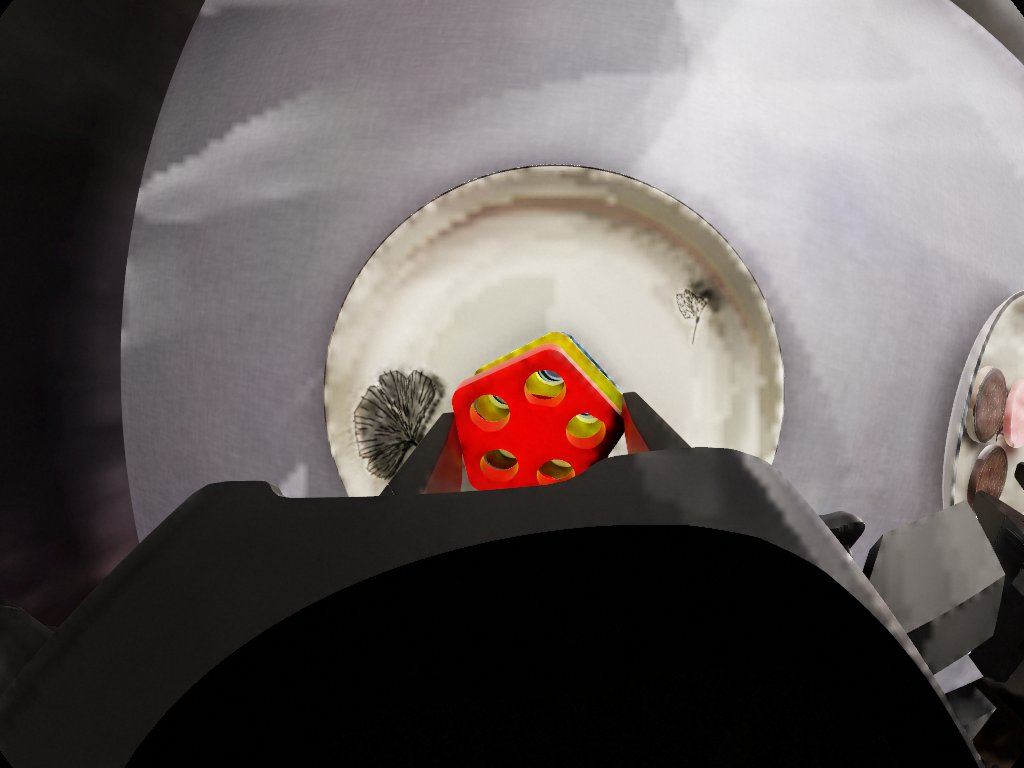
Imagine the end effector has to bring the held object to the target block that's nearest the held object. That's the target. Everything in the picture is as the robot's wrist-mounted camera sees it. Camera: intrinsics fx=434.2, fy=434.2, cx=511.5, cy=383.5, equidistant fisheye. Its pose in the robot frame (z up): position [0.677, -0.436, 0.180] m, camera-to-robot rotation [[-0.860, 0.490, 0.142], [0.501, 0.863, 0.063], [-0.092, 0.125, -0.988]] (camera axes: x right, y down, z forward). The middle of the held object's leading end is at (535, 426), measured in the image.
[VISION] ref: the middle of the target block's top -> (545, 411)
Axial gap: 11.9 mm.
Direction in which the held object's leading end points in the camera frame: [0.06, -0.34, 0.94]
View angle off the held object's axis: 25°
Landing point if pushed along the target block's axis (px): (536, 418)
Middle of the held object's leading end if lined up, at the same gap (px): (544, 418)

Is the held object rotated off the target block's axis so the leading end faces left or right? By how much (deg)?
2° left

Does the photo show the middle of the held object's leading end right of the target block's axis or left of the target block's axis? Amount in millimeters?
3 mm left

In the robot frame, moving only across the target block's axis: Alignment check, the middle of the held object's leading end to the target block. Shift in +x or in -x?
-x

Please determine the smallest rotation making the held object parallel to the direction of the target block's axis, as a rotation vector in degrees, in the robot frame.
[12, -5, 0]

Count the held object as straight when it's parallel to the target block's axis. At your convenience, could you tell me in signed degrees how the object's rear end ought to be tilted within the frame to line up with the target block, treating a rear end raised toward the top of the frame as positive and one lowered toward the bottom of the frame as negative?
+13°

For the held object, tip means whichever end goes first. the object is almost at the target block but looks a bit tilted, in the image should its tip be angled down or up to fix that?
its tip should be angled down.

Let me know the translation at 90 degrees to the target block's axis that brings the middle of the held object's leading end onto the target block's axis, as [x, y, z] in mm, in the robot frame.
[-3.8, -0.7, 0.0]

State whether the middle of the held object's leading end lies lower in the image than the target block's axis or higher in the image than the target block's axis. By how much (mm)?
2 mm lower
